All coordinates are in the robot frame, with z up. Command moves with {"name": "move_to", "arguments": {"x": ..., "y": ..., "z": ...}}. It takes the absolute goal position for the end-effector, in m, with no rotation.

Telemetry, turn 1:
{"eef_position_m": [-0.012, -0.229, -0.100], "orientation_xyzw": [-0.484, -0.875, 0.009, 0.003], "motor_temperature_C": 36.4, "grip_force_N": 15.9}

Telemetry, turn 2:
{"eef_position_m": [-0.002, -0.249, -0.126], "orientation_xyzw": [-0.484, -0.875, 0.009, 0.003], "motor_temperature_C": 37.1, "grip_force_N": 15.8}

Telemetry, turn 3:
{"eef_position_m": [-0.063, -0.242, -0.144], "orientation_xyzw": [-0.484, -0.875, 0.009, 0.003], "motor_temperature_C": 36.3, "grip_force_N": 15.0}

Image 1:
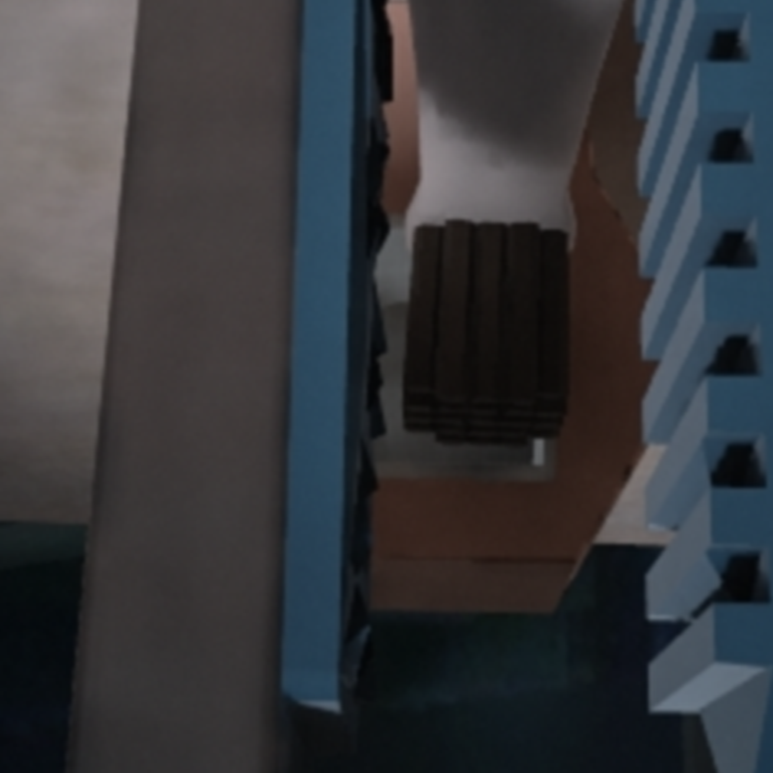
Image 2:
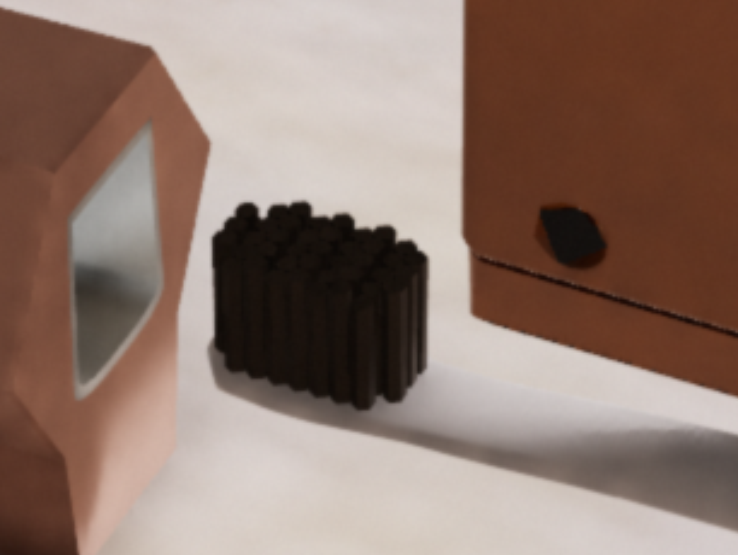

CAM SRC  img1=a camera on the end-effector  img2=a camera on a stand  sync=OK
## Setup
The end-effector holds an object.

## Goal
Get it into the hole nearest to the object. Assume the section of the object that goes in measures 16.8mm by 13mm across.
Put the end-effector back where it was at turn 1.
{"name": "move_to", "arguments": {"x": -0.012, "y": -0.229, "z": -0.100}}

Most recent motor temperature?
36.3 C
